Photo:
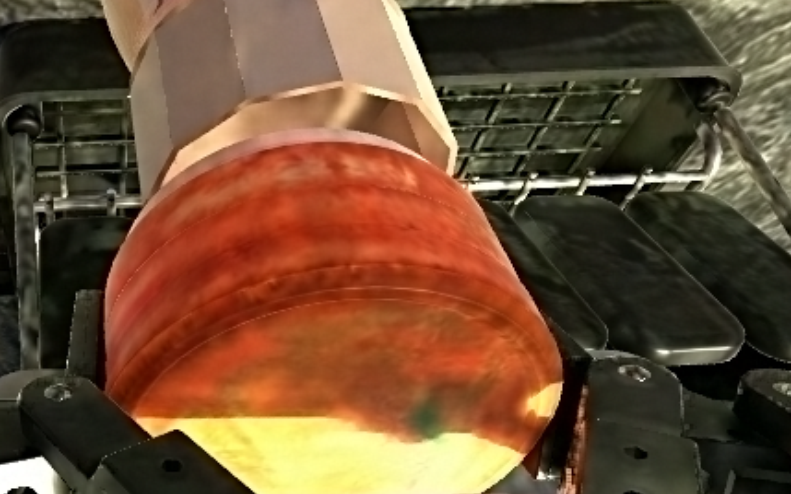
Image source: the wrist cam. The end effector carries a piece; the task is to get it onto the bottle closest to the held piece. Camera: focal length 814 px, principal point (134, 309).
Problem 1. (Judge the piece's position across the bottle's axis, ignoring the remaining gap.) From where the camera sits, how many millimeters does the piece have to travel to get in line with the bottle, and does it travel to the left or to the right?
5 mm, to the right
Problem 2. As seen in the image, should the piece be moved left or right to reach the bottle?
Right
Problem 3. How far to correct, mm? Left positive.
-5 mm
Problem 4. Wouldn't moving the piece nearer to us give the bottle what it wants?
No
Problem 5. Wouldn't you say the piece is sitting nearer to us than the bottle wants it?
Yes
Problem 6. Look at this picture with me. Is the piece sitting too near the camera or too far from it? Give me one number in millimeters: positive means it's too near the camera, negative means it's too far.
+4 mm
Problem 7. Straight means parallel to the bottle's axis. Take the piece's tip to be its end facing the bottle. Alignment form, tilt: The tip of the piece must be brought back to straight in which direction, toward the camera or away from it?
The tip must be brought back 11° toward the camera.
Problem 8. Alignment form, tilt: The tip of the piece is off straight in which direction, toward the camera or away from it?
The tip is off straight by 11° away from the camera.
